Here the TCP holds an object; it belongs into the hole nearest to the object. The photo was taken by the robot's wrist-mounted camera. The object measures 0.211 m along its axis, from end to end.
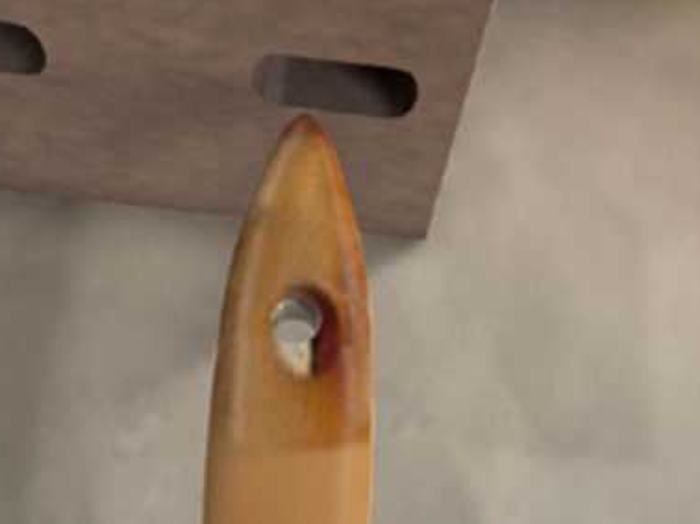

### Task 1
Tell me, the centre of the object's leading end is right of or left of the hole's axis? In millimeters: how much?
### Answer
Left, 3.7 mm
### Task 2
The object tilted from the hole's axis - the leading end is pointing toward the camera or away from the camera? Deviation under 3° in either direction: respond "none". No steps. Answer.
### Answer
none
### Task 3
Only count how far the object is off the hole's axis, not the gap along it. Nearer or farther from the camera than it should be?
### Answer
nearer
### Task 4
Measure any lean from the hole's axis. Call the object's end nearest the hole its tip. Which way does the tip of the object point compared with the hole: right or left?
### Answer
Left
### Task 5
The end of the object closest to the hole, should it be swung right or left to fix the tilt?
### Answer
It should be swung right.
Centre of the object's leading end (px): (305, 117)
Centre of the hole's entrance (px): (334, 87)
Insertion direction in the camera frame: [0.10, -0.82, 0.57]
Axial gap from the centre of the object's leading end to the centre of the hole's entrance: 7.2 mm
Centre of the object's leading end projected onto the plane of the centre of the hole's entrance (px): (311, 76)
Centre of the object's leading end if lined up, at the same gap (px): (329, 128)
